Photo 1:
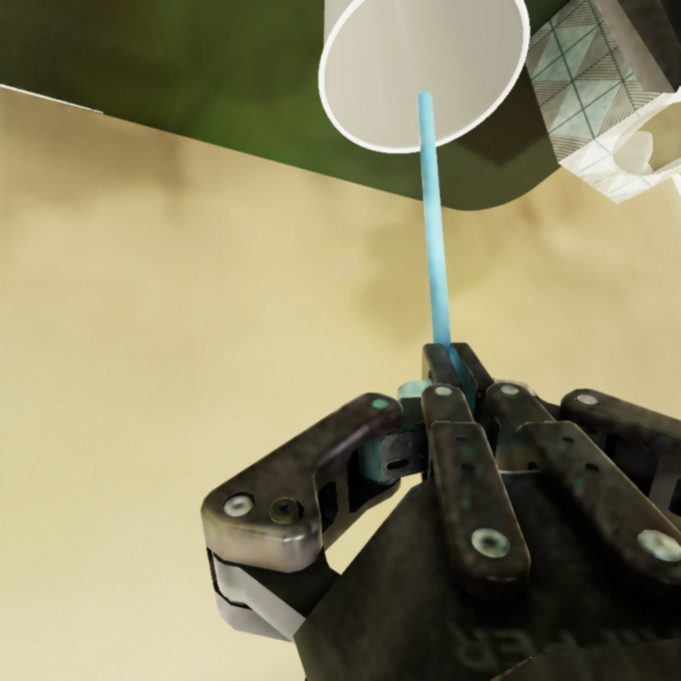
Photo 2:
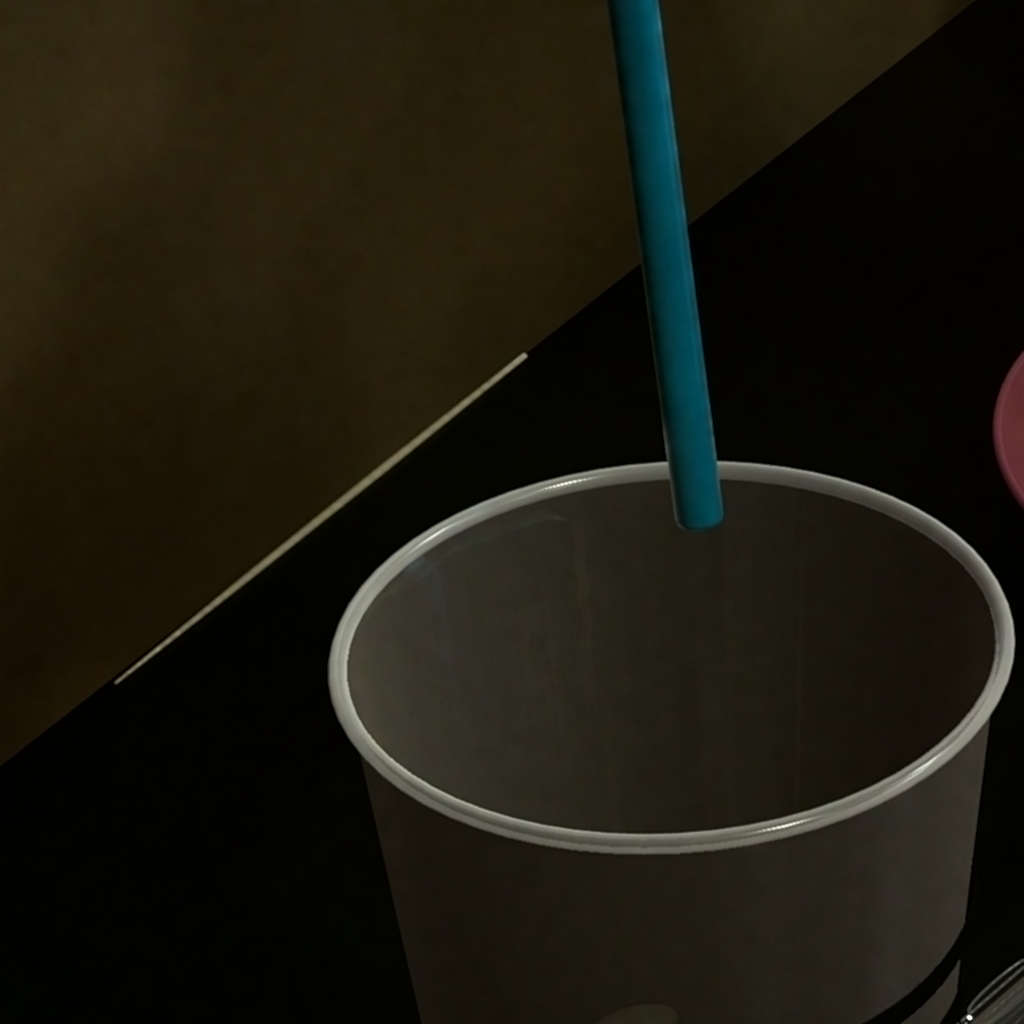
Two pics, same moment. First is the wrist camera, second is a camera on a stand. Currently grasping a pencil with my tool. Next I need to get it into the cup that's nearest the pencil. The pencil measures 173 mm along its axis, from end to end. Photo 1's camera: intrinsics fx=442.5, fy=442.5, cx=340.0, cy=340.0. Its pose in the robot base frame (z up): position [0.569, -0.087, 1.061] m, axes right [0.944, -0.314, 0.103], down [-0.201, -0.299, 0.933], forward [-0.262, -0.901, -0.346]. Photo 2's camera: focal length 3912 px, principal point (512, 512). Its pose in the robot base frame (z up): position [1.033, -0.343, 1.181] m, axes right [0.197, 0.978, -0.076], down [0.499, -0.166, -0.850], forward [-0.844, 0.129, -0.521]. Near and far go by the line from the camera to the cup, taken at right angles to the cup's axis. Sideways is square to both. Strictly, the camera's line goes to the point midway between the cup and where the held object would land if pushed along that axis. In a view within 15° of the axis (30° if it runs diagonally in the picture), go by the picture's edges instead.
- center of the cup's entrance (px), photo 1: (421, 77)
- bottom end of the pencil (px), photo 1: (424, 96)
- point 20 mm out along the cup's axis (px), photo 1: (428, 109)
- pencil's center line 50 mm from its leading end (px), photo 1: (431, 191)
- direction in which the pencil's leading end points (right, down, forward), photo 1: [-0.01, -0.96, 0.28]
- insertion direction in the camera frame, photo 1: [-0.10, -0.93, 0.35]
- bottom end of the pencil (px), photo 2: (700, 523)
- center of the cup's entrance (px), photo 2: (669, 636)
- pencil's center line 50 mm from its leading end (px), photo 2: (657, 193)
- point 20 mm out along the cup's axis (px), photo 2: (661, 517)
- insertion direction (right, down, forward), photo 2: [0.08, 0.85, 0.52]
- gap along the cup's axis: 17.5 mm
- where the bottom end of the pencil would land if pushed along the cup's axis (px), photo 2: (706, 626)
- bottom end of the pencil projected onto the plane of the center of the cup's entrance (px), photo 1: (417, 68)
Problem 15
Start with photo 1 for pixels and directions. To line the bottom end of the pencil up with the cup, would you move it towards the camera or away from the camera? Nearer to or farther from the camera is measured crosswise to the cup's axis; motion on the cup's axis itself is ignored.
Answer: away
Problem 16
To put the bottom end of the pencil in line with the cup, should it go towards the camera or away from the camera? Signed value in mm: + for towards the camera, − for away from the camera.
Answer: -5.6
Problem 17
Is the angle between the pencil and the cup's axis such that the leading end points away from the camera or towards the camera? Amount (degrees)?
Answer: towards, 2.1°
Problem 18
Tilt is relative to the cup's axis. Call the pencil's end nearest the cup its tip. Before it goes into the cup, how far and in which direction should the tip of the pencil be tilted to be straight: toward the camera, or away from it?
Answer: 2.1° away from the camera
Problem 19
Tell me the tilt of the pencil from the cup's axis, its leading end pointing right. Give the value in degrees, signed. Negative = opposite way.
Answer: 6.6
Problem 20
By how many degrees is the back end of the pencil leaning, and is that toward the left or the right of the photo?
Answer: 6.6°, toward the left.
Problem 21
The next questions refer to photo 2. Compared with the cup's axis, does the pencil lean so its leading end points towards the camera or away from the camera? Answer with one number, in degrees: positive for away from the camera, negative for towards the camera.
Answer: -6.0
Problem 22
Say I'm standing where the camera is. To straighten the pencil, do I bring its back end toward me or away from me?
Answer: Toward
